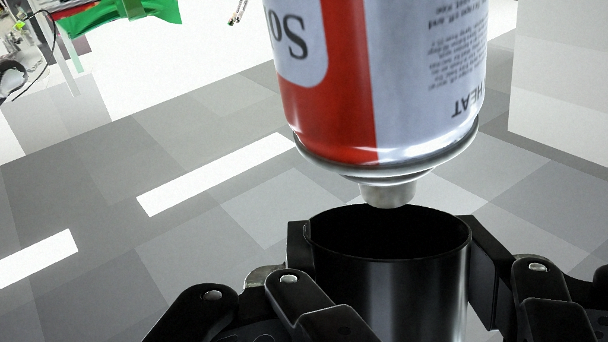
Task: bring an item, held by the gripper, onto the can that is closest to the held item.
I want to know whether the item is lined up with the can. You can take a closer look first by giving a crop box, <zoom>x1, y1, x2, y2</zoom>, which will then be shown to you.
<zoom>250, 70, 510, 330</zoom>
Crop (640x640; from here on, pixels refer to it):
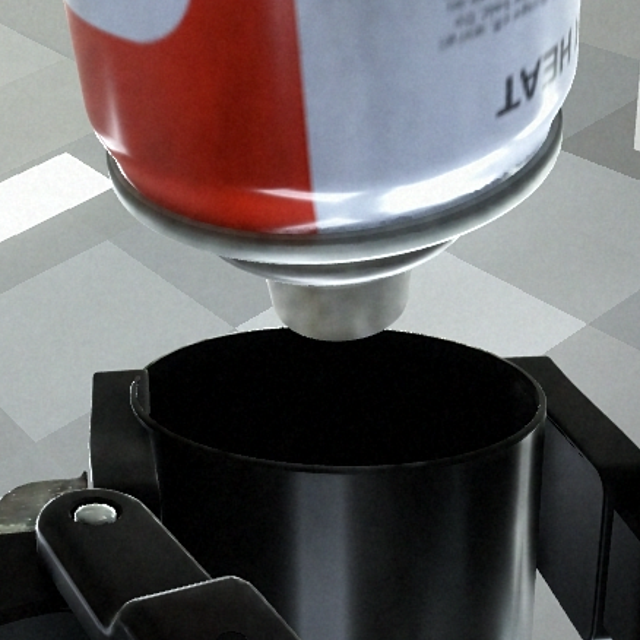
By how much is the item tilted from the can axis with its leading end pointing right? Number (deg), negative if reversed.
5
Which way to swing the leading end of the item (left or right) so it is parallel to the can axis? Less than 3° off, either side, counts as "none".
left
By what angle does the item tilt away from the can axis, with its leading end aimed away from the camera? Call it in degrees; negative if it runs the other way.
21
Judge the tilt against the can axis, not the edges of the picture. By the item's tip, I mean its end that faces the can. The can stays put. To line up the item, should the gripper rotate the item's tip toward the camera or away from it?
Rotate the tip 21° toward the camera.
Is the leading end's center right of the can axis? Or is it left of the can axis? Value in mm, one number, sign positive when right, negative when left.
-2.0
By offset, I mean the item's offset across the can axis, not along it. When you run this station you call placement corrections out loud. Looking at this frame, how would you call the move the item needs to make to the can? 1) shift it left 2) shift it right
2
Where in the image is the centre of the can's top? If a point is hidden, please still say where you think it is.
[341, 302]
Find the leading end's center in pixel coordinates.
[332, 385]
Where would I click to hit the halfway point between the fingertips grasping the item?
[311, 415]
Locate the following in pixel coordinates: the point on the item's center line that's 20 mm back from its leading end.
[331, 526]
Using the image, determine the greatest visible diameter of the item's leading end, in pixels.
415
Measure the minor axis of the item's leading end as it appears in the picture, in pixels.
144
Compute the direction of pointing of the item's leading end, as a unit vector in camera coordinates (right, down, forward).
[-0.03, -0.97, -0.23]
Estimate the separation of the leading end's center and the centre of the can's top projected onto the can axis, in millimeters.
13.0
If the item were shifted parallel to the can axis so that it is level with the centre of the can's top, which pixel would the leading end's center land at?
[325, 305]
